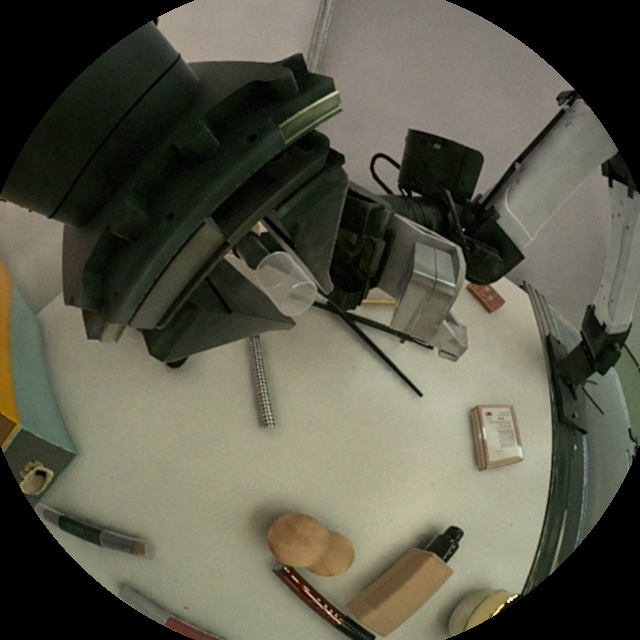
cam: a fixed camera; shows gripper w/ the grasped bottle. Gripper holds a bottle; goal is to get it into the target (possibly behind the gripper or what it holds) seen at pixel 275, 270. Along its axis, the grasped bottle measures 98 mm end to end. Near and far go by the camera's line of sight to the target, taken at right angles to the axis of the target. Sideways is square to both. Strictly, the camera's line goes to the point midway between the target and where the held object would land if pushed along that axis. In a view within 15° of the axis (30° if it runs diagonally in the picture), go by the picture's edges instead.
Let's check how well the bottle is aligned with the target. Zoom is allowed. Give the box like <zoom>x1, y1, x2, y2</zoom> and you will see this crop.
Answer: <zoom>210, 220, 320, 330</zoom>
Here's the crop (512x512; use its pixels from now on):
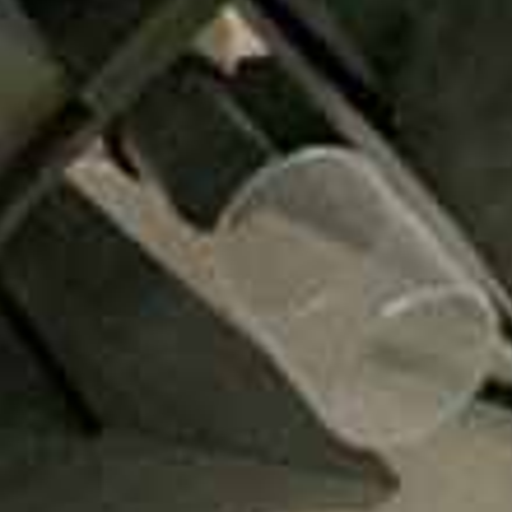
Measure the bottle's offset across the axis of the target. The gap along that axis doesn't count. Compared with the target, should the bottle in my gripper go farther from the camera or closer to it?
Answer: It should go closer to the camera.
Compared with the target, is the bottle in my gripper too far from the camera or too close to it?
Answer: It's too far from the camera.
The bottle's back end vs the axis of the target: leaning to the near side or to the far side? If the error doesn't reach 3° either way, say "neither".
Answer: neither
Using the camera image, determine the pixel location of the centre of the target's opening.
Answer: [302, 234]
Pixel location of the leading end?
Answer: [226, 187]
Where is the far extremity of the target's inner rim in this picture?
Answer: [342, 285]
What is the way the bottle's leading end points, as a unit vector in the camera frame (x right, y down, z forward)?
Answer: [0.57, 0.66, -0.49]
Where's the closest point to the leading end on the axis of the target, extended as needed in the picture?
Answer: [219, 133]
